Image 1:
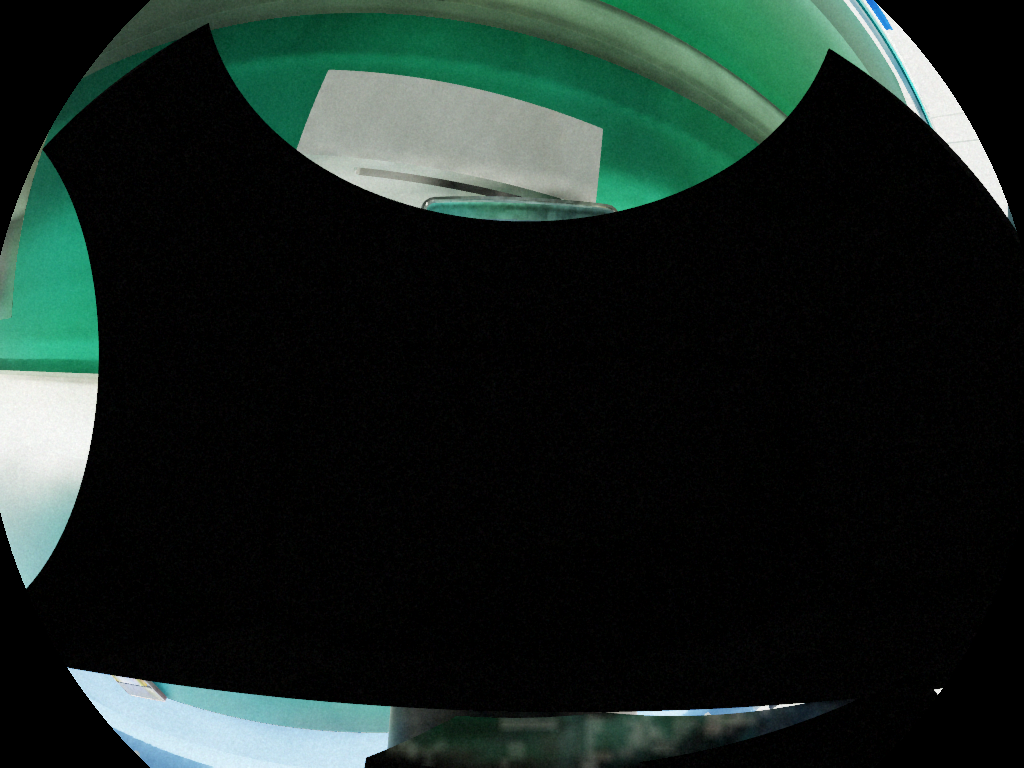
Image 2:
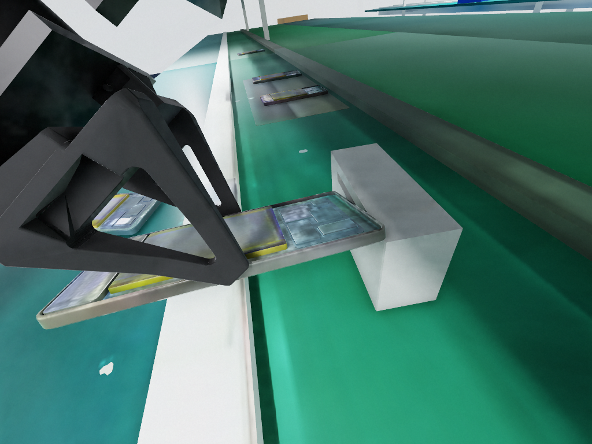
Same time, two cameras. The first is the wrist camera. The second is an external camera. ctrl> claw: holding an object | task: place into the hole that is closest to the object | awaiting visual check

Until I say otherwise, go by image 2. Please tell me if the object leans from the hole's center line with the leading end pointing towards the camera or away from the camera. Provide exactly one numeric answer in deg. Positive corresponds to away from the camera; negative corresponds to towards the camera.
5.8

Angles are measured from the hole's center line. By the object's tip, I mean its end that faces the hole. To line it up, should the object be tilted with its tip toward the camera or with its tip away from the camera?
Tilt it 5.8° with its tip toward the camera.

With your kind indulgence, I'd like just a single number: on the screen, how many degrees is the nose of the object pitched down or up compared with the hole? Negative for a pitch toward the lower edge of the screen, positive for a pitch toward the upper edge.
+3.2°

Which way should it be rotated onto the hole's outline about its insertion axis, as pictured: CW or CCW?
CW

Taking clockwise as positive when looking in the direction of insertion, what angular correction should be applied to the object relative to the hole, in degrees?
16.1°

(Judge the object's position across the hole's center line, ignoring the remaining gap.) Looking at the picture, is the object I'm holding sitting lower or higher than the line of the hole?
lower

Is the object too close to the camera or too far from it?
Too close

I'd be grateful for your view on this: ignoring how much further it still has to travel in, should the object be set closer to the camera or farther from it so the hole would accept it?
farther
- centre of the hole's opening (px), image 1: (447, 184)
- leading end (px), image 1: (521, 199)
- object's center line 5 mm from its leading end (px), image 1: (521, 210)
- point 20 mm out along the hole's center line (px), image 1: (438, 226)
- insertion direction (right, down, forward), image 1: [0.15, -0.98, -0.11]
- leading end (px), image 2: (356, 210)
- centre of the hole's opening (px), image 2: (350, 200)
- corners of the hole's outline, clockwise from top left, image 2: (337, 171), (369, 229), (369, 239), (337, 180)
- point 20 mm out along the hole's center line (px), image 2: (325, 205)
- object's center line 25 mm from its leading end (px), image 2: (320, 218)
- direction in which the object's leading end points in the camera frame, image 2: [0.96, -0.23, 0.13]
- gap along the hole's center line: 5 mm
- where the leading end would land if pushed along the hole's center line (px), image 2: (364, 208)
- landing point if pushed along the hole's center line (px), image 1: (523, 188)
